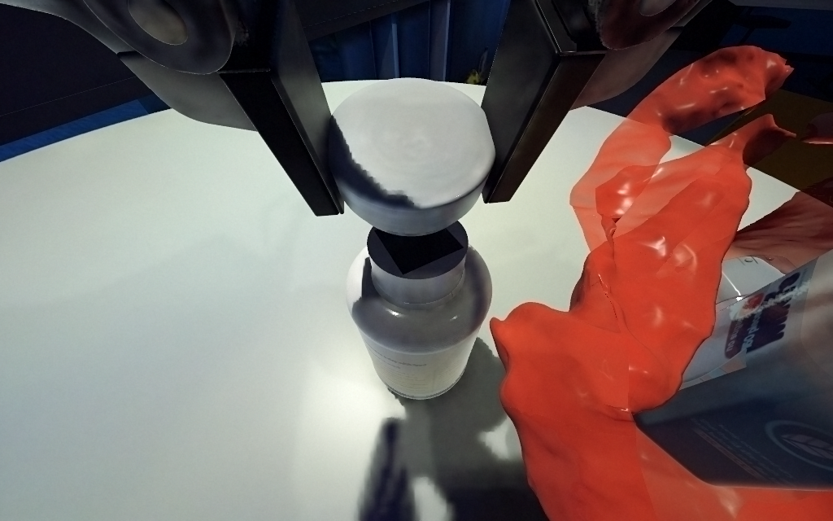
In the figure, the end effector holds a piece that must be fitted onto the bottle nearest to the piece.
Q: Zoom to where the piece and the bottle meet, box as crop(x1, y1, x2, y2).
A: crop(240, 70, 510, 340)
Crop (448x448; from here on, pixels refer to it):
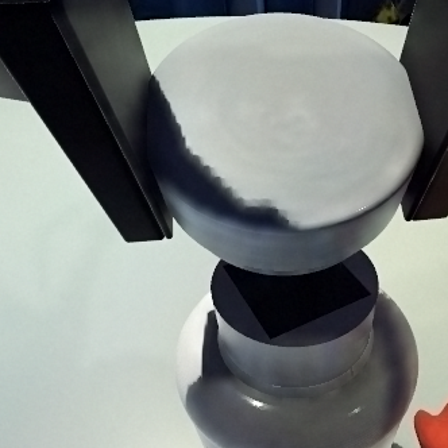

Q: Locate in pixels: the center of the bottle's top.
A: (294, 279)

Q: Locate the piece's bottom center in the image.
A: (282, 181)

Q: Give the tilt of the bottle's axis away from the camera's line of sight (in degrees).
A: 45

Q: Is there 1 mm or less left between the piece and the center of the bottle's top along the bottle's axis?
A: No

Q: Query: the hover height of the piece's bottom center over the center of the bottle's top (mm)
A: 16.3

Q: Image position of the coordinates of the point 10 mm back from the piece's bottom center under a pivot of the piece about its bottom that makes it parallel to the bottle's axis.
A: (280, 124)

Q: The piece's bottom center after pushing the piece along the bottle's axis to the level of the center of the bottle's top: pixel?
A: (285, 252)

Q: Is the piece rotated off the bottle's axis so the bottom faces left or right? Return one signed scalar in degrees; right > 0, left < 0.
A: -2

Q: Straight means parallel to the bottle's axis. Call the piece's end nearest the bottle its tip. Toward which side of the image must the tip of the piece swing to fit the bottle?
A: Right

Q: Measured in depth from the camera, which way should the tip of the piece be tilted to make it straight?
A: Toward the camera

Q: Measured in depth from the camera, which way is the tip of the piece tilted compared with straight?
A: Away from the camera

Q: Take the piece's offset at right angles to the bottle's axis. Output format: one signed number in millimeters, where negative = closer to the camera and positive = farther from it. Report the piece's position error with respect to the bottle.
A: 7.5

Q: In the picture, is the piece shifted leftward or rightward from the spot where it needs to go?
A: It's shifted leftward.
